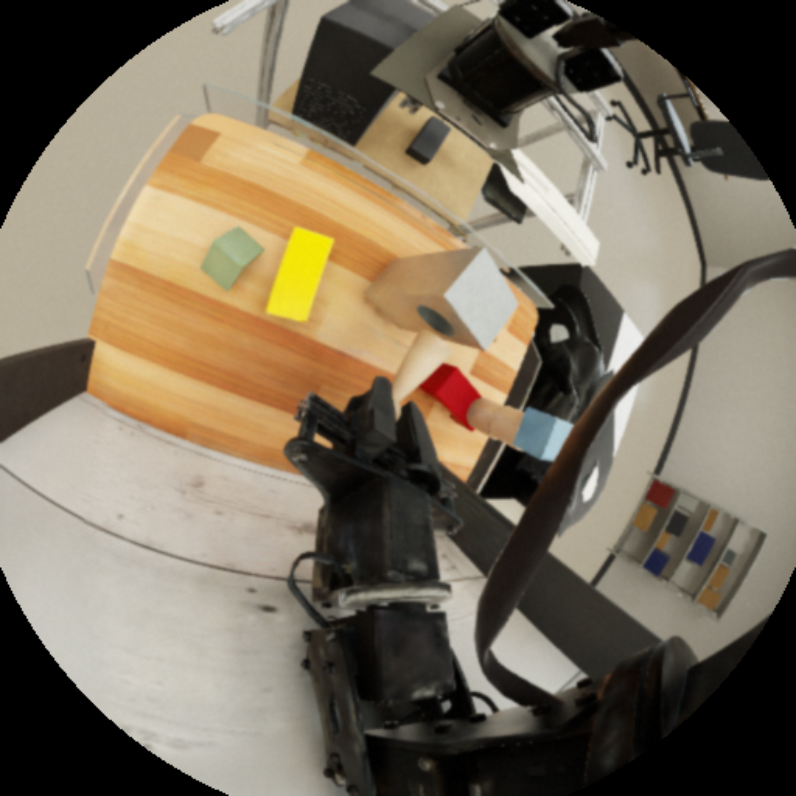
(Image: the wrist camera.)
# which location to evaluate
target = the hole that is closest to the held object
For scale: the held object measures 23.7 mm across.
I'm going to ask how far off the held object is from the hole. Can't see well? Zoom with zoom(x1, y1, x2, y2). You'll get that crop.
zoom(350, 280, 510, 440)
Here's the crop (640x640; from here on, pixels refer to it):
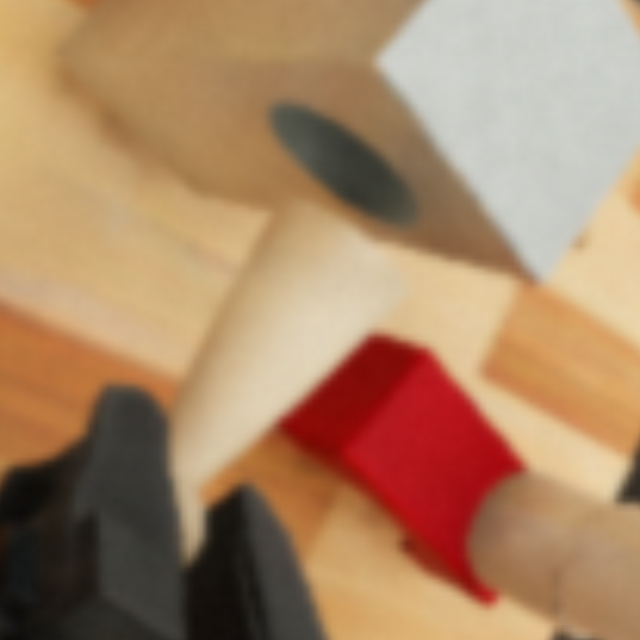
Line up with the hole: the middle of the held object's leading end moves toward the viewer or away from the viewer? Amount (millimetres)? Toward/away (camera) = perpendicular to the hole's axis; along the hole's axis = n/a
Unclear from this view: somewhere between 4.0 mm toward and 8.0 mm away. I'd look again from closer, or from another side.
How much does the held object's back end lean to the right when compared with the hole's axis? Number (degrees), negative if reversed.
1
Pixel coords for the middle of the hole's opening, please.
[343, 166]
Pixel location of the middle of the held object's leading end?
[344, 247]
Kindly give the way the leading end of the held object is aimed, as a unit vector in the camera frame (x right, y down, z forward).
[0.61, -0.79, 0.05]
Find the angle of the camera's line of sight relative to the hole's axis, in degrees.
71°
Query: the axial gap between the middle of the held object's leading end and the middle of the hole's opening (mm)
9.5 mm
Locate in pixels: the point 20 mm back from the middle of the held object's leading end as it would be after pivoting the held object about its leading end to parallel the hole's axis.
[262, 351]
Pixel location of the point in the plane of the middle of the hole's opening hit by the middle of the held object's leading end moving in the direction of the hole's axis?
[381, 200]
